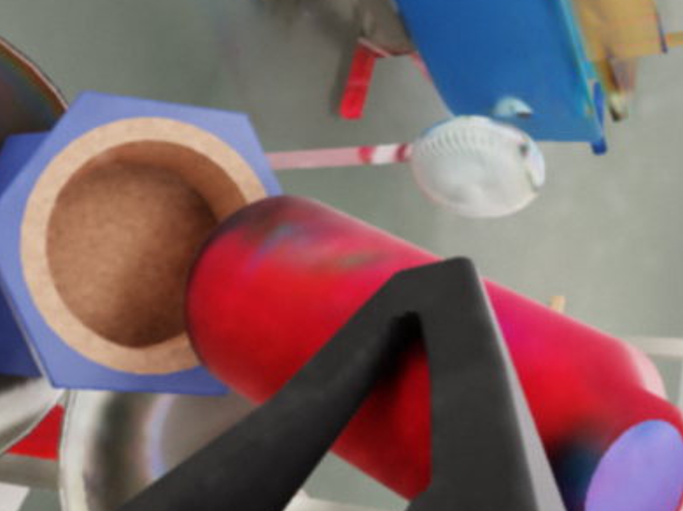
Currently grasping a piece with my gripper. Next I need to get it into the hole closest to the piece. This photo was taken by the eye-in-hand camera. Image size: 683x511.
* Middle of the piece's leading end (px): (271, 291)
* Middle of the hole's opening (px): (155, 243)
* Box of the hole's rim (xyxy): [45, 140, 256, 350]
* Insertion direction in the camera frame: [-0.31, 0.11, 0.94]
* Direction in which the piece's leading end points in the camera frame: [-0.49, -0.19, 0.85]
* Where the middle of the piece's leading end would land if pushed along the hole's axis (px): (258, 293)
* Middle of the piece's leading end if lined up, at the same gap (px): (162, 239)
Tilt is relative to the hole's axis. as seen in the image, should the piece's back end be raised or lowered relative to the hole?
it should be raised.
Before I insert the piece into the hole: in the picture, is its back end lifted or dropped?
Dropped
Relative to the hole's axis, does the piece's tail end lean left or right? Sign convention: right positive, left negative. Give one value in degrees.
12
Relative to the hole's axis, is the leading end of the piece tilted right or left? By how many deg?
Left, 12 degrees
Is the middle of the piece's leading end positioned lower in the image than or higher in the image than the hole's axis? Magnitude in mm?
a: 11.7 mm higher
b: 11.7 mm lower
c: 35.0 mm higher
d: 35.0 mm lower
b
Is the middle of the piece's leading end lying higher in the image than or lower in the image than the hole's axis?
Lower
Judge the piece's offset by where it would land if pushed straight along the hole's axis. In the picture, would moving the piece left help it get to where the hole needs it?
Yes
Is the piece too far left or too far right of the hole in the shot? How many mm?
Right, 26.3 mm
